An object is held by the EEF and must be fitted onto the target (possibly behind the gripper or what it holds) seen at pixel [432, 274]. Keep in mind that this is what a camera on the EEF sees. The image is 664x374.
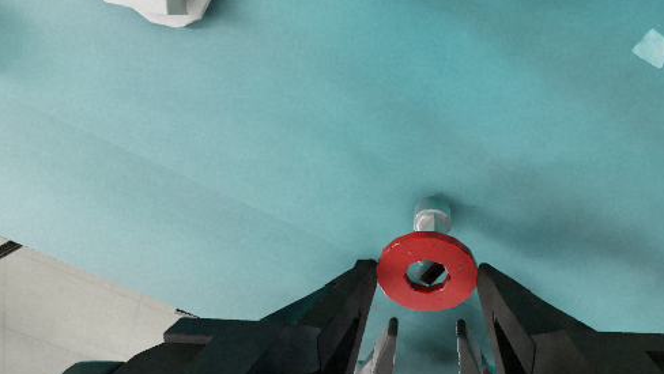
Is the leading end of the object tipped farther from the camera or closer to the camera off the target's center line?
Closer
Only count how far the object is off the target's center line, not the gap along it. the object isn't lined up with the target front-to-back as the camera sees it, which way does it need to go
back, away from the camera
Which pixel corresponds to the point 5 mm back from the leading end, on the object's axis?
[426, 277]
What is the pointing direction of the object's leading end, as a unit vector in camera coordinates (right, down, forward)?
[0.06, -0.48, 0.88]
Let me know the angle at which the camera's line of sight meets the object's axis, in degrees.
45°
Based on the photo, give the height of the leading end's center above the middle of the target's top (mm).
5 mm
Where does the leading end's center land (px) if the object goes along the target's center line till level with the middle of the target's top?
[427, 261]
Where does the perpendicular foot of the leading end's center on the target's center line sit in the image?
[432, 281]
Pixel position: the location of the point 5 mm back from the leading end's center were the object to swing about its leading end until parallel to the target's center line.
[426, 277]
